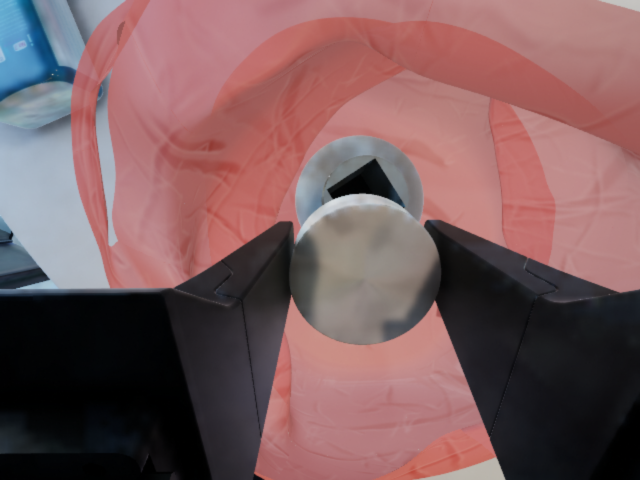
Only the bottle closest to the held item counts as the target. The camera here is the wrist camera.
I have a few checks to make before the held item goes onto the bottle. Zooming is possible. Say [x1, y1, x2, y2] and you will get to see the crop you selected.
[190, 50, 540, 400]
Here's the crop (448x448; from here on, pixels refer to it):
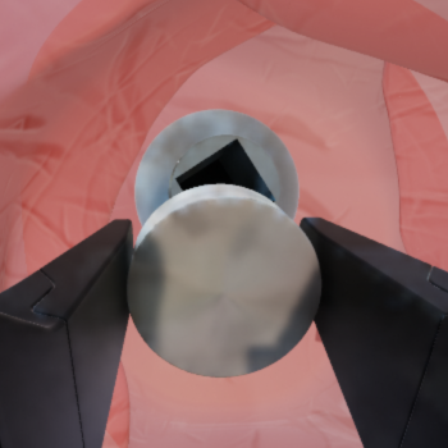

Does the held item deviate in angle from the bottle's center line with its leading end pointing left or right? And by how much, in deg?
1 degree left

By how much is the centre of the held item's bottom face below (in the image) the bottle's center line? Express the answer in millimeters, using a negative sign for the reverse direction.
19.3

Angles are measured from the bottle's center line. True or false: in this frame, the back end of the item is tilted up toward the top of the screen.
False

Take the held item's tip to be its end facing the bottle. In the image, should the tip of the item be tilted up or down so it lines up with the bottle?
down

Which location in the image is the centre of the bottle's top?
[225, 189]

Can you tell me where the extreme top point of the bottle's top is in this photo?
[226, 134]

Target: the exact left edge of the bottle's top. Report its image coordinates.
[170, 189]

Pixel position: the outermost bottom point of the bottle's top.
[225, 244]

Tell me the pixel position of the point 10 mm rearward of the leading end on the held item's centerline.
[221, 284]

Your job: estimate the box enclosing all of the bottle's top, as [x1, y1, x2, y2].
[171, 134, 279, 243]

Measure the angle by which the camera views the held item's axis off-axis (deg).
20

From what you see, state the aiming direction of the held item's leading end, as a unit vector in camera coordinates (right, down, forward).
[0.00, -0.28, 0.96]

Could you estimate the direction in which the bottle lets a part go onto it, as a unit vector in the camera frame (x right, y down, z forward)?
[0.01, -0.07, 1.00]

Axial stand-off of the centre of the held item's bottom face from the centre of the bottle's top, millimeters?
Unclear when looking along the axis: about 24 to 39 mm. A look from the side would settle it.

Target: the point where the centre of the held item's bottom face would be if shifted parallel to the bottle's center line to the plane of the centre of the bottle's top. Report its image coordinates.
[208, 256]

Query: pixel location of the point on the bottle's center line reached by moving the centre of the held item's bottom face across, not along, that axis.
[239, 184]

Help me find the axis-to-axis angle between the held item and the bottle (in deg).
12
